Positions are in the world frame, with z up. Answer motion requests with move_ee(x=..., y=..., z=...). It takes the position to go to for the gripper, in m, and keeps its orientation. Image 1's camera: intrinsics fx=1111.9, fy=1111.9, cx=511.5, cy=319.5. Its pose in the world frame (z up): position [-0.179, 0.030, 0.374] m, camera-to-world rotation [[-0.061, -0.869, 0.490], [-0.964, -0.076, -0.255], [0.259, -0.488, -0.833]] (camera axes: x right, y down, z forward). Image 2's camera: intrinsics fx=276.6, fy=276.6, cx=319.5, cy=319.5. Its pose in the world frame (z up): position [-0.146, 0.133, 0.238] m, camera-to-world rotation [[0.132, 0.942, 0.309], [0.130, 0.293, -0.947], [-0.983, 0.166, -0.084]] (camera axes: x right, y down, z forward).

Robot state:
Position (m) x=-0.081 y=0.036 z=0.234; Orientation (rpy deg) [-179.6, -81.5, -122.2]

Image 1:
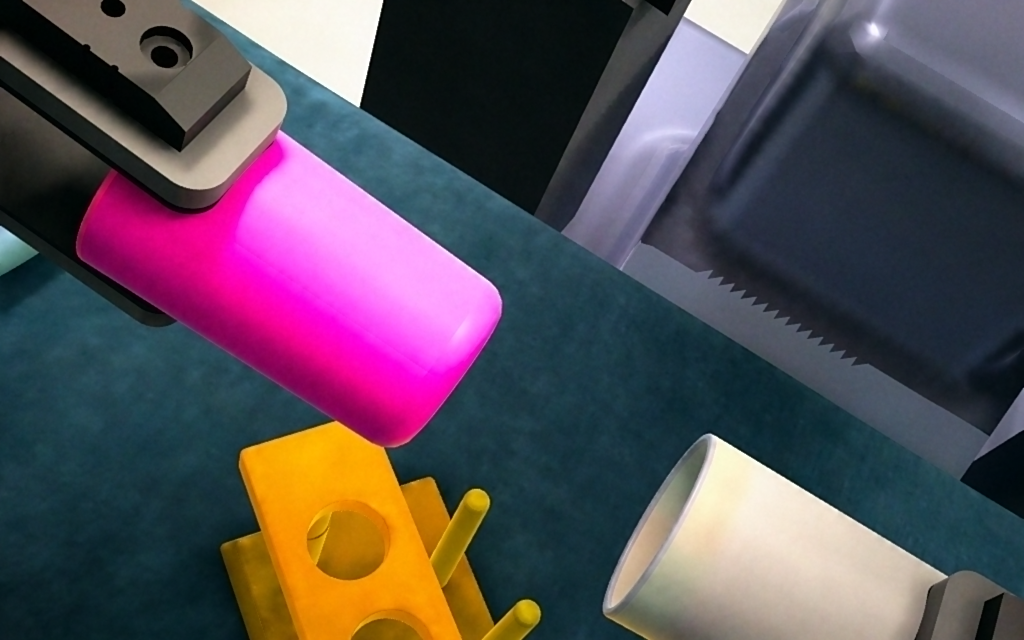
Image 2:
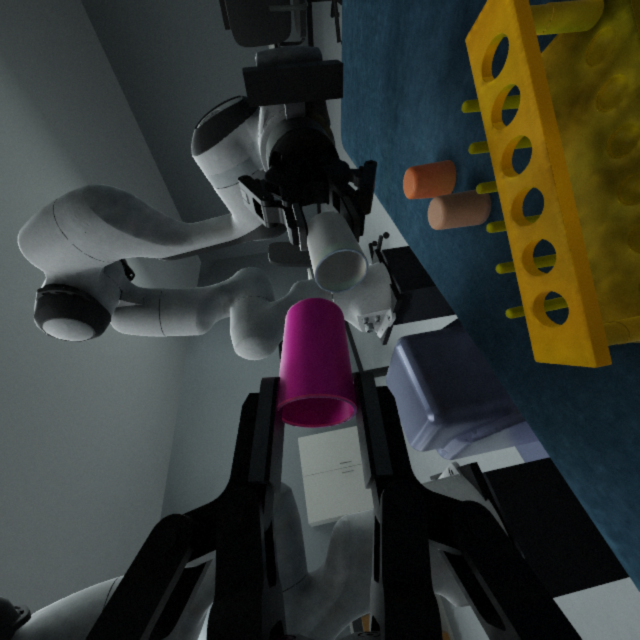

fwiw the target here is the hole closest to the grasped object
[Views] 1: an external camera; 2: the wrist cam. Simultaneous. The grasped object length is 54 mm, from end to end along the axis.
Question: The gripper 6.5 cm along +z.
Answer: move_ee(x=-0.081, y=0.036, z=0.299)
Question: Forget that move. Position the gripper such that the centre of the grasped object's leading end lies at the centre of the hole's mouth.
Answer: move_ee(x=-0.094, y=-0.004, z=0.210)
